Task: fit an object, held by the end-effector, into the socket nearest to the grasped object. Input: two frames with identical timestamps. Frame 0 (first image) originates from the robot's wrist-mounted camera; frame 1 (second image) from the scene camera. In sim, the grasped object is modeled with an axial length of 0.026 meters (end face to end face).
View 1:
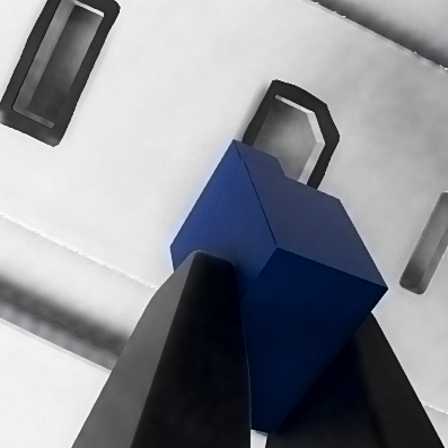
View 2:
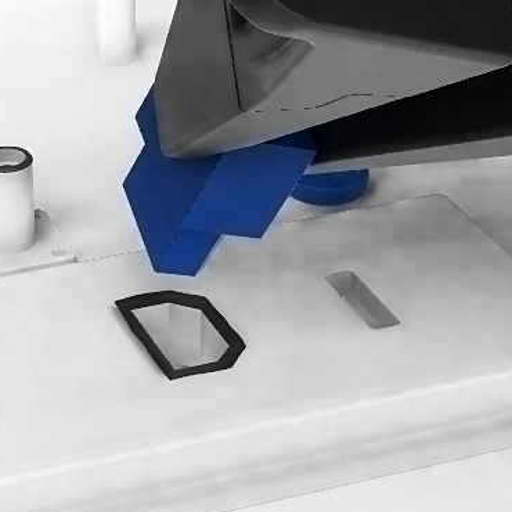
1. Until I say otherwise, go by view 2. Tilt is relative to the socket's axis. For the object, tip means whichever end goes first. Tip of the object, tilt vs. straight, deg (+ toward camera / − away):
-11°

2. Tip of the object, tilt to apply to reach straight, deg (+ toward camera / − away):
11°

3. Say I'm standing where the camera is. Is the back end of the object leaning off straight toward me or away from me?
Toward

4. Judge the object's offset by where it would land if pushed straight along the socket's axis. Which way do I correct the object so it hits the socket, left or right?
right

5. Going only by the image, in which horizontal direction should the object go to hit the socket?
Rightward

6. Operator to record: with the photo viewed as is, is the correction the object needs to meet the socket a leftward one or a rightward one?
Rightward

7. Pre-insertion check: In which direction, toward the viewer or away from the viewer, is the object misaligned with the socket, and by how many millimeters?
Toward the viewer, 8.6 mm

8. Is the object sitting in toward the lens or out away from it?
in

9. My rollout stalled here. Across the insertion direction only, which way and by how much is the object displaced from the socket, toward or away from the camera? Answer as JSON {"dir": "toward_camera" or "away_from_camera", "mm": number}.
{"dir": "toward_camera", "mm": 8.6}

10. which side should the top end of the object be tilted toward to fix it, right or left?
left
